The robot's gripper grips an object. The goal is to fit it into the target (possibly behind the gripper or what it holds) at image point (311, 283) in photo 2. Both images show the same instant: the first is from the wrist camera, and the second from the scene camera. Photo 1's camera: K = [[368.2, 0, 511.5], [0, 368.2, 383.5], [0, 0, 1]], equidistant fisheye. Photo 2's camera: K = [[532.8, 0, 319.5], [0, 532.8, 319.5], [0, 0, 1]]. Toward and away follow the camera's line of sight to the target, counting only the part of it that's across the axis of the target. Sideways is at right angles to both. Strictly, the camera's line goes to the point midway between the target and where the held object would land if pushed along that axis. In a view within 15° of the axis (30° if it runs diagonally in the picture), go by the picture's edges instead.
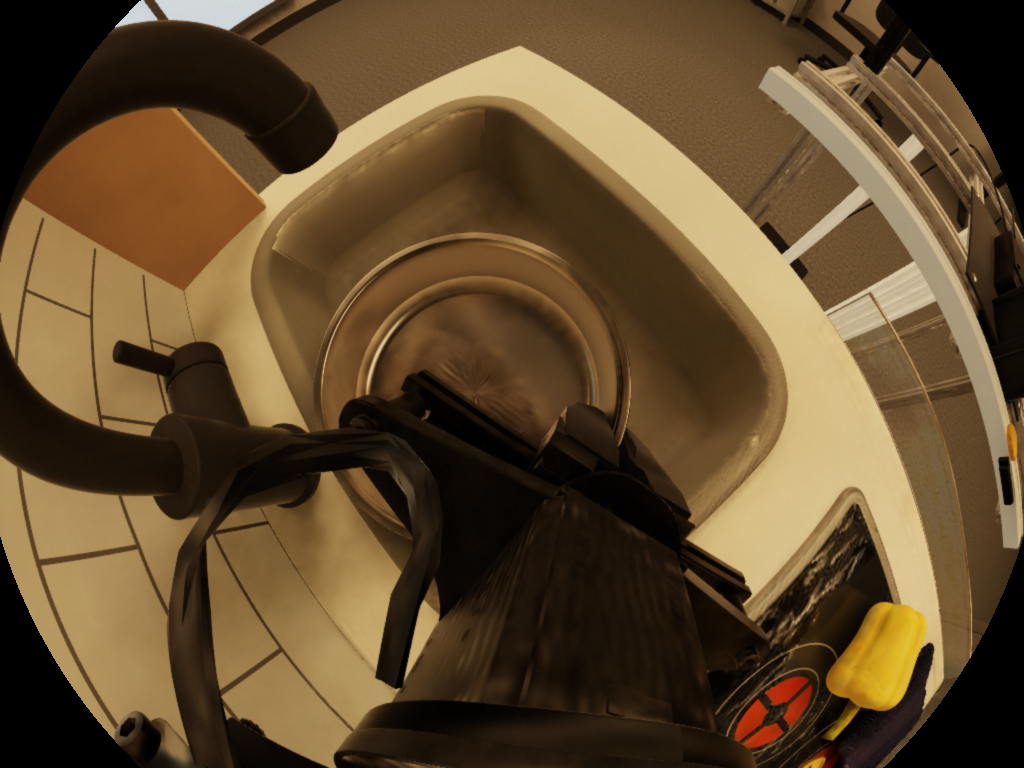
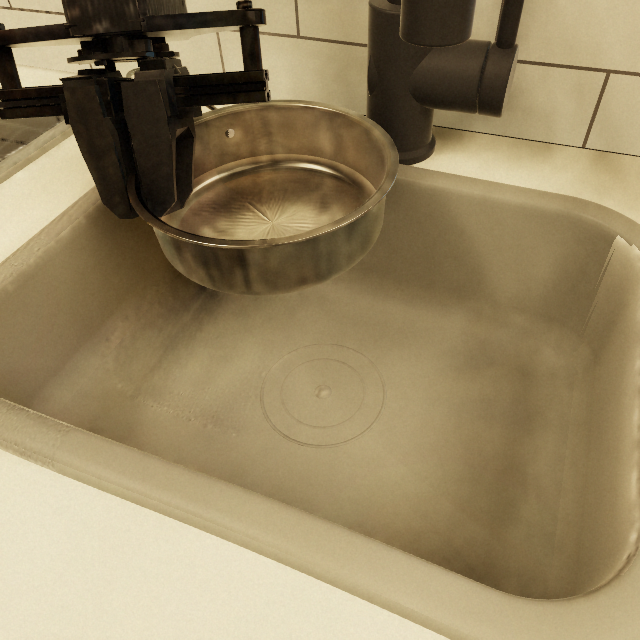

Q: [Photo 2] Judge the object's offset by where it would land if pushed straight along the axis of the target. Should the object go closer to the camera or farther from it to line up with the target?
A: Closer
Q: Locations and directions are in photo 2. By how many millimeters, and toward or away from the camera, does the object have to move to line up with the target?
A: 36 mm toward the camera.
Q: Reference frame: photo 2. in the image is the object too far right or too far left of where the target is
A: too far left
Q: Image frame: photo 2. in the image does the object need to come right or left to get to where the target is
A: right
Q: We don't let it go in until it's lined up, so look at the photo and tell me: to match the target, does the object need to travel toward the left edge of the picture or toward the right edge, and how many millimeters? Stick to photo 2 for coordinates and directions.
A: Toward the right edge, 12 mm
